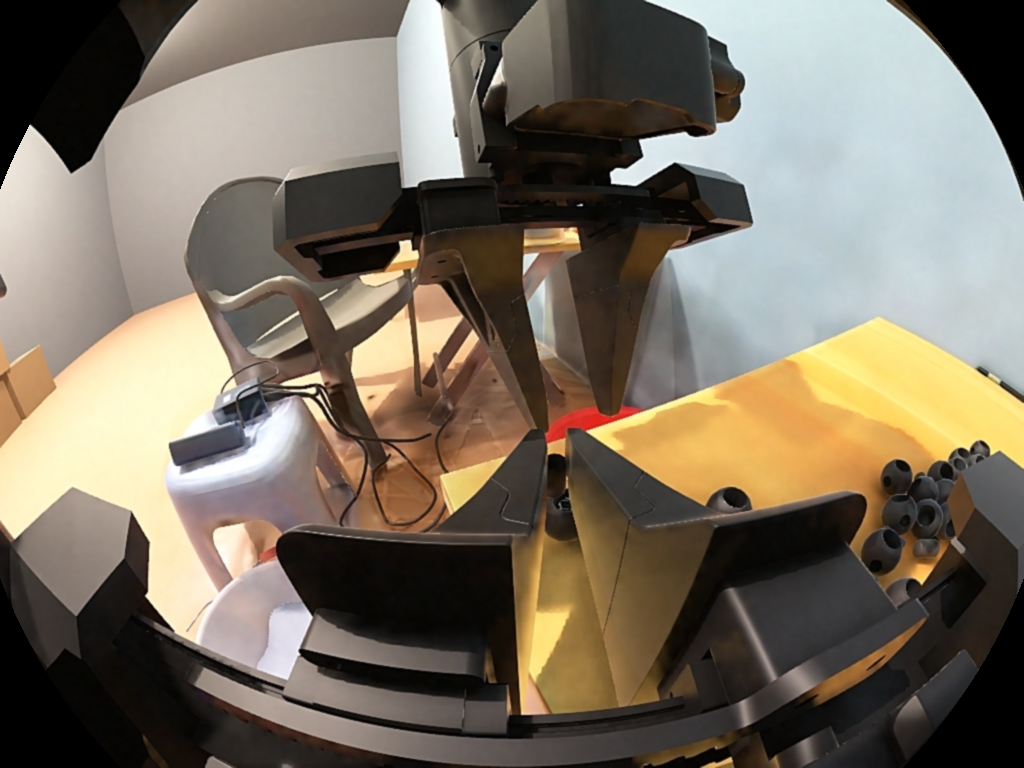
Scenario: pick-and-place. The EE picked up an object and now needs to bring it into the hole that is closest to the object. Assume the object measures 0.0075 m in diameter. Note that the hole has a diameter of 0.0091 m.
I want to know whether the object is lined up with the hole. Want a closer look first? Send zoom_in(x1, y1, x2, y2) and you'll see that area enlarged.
zoom_in(490, 430, 590, 530)
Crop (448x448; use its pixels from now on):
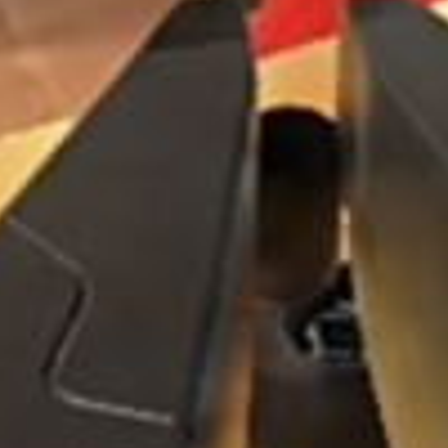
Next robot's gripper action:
Swing the object's top 2° to the far side, pivoting on its leading end. Shift the object 5 mm right and 2 mm to the near side. Then slide it straight in.
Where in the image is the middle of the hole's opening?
(345, 314)
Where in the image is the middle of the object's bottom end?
(284, 267)
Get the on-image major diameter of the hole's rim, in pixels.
128 px
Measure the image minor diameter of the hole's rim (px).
94 px
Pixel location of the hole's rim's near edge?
(342, 362)
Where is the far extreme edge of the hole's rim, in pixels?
(347, 268)
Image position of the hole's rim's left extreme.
(280, 310)
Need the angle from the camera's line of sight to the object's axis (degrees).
42°
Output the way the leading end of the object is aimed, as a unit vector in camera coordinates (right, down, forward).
[0.04, 0.85, 0.53]
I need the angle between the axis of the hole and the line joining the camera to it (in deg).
43°
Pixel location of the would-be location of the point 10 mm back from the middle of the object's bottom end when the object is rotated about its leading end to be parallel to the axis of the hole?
(289, 164)
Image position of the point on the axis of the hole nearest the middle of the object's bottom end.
(347, 289)
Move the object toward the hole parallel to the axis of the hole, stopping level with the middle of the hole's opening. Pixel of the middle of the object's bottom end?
(283, 292)
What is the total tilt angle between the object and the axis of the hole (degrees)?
2°
